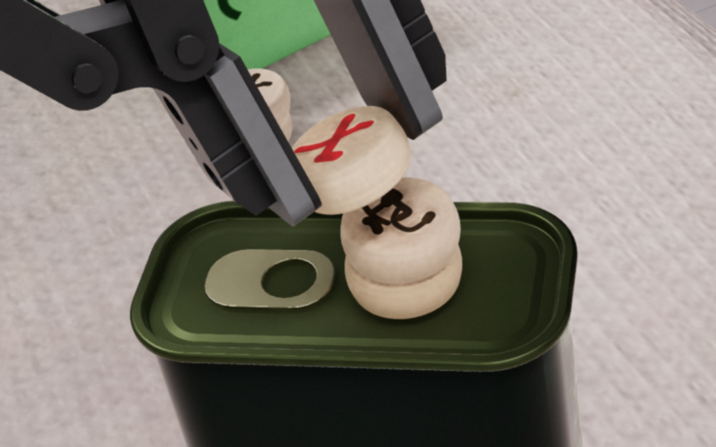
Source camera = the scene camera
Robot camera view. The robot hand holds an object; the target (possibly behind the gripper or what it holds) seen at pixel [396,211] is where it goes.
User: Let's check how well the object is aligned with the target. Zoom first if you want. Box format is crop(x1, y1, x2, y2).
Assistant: crop(220, 90, 480, 350)
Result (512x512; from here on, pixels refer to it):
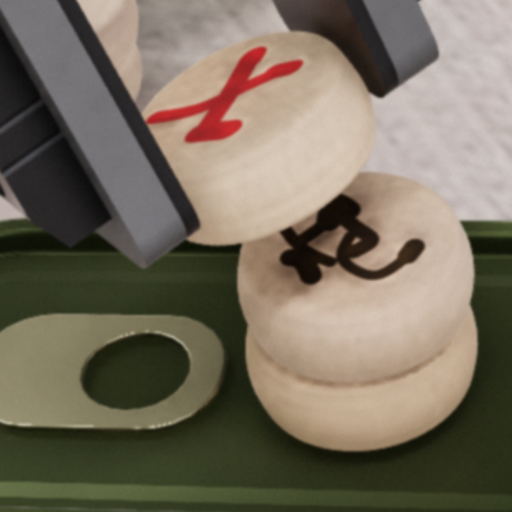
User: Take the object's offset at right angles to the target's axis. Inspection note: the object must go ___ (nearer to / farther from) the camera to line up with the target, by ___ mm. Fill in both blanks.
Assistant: Farther from, 2.9 mm
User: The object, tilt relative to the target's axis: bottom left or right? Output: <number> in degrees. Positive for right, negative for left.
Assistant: 15
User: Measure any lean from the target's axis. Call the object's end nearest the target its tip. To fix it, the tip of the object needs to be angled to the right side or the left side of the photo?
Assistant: It needs to be angled to the left side.
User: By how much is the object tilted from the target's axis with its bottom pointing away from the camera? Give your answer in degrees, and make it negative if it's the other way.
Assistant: -10
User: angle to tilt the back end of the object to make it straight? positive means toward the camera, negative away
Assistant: +10°
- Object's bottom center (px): (274, 175)
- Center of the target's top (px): (348, 239)
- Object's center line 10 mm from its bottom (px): (232, 98)
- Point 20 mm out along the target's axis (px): (321, 92)
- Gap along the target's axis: 13.0 mm
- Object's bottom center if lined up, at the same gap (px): (331, 145)
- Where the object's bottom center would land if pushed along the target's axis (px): (293, 269)
